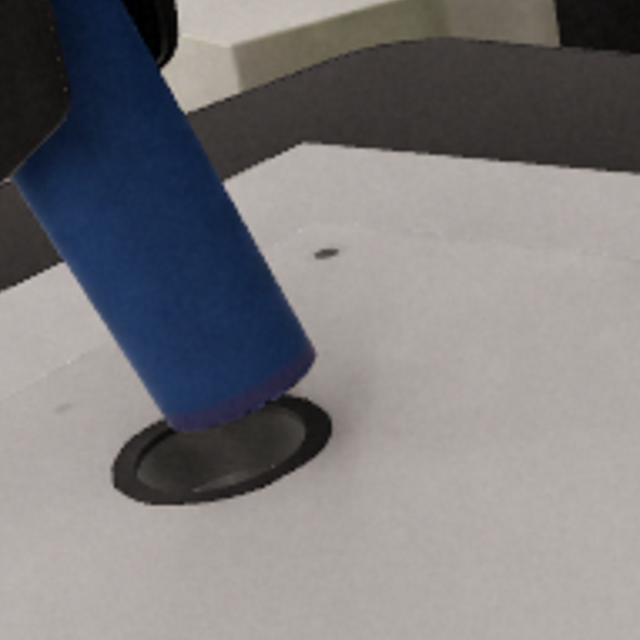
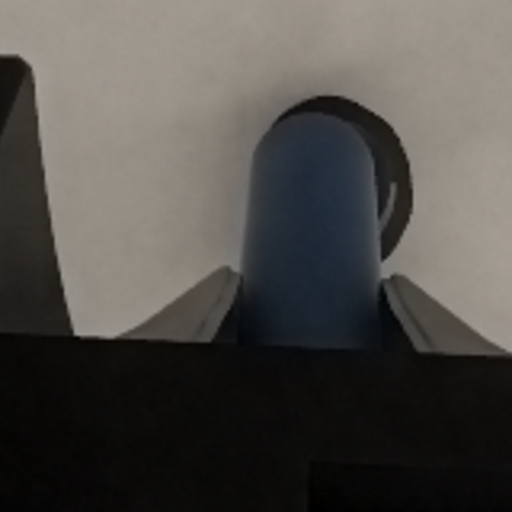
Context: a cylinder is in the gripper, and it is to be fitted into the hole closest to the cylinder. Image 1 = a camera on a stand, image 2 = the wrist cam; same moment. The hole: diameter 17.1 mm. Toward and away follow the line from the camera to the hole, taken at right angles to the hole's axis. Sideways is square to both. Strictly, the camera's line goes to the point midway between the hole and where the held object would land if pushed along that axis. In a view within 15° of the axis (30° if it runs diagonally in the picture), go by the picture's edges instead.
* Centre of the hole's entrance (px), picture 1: [221, 446]
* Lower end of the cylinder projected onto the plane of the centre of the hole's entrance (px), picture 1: [259, 434]

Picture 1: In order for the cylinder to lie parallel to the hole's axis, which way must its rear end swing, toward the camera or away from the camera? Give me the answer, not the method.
Toward
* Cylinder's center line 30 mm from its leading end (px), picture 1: [78, 109]
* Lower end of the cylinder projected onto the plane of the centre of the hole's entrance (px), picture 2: [312, 163]
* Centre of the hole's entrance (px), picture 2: [330, 189]
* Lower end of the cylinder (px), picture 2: [312, 173]
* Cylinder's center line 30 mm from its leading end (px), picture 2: [308, 322]
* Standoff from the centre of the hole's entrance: 5.2 mm
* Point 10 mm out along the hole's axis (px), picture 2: [331, 209]
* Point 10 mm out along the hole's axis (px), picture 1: [192, 359]

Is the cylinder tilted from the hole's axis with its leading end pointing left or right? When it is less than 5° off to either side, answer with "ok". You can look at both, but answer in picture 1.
Right

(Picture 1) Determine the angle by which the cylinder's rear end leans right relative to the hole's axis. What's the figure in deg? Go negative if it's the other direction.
-12
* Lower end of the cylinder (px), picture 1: [245, 390]
